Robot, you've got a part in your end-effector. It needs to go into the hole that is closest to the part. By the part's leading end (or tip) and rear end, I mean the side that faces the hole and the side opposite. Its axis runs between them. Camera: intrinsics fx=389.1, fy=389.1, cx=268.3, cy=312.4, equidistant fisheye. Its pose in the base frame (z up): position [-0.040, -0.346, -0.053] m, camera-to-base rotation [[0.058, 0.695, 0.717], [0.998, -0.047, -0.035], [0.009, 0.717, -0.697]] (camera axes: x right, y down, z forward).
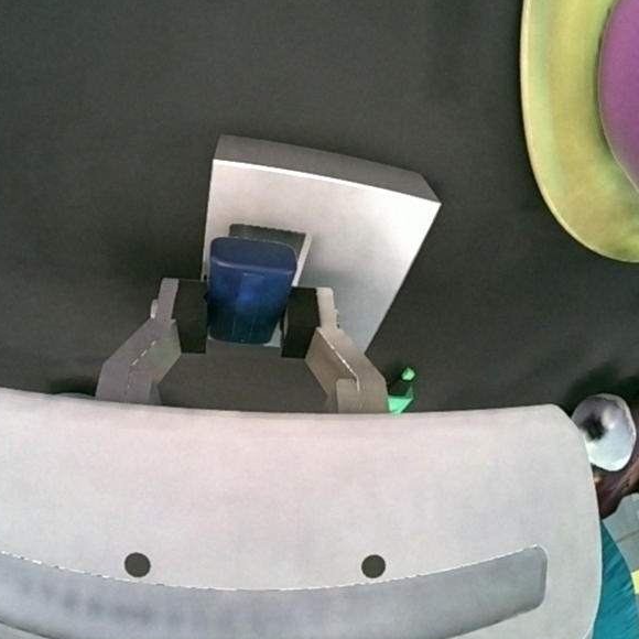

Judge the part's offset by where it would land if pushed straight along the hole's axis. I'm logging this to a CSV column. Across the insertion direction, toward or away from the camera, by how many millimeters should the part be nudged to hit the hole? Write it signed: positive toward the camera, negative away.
-3.4

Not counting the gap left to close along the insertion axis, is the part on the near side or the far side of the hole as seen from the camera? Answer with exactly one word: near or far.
near

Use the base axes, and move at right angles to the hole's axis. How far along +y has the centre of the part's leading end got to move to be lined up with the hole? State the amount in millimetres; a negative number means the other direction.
+4.8

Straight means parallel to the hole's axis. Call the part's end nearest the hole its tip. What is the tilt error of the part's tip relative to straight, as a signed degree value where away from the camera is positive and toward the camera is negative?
-5°

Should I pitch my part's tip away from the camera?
Yes.

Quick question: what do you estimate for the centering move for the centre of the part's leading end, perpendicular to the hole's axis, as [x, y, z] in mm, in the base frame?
[4.0, 4.8, 0.0]

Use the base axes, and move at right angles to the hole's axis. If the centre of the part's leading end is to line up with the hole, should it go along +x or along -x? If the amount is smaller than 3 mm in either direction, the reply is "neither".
+x

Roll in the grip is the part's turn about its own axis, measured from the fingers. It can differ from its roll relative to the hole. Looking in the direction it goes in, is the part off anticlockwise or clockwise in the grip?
clockwise

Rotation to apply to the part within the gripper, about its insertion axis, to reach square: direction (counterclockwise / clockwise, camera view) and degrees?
counterclockwise, 3°

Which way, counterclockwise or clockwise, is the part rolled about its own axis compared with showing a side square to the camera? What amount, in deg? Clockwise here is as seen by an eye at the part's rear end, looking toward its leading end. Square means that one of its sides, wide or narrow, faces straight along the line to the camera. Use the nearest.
clockwise, 5°

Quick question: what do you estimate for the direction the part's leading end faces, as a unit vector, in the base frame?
[-0.09, 0.02, -1.00]

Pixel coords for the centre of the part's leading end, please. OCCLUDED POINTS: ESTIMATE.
[246, 280]

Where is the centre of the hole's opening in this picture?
[261, 275]

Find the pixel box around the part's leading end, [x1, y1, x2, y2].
[212, 233, 288, 319]

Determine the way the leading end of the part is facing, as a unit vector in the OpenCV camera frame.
[0.00, -0.78, 0.63]

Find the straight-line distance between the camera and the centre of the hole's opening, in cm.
13.4 cm

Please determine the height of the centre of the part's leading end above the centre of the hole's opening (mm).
6.9 mm

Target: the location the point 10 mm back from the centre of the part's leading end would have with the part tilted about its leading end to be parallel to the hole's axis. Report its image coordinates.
[244, 302]

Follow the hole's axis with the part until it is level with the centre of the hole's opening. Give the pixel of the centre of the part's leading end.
[246, 267]
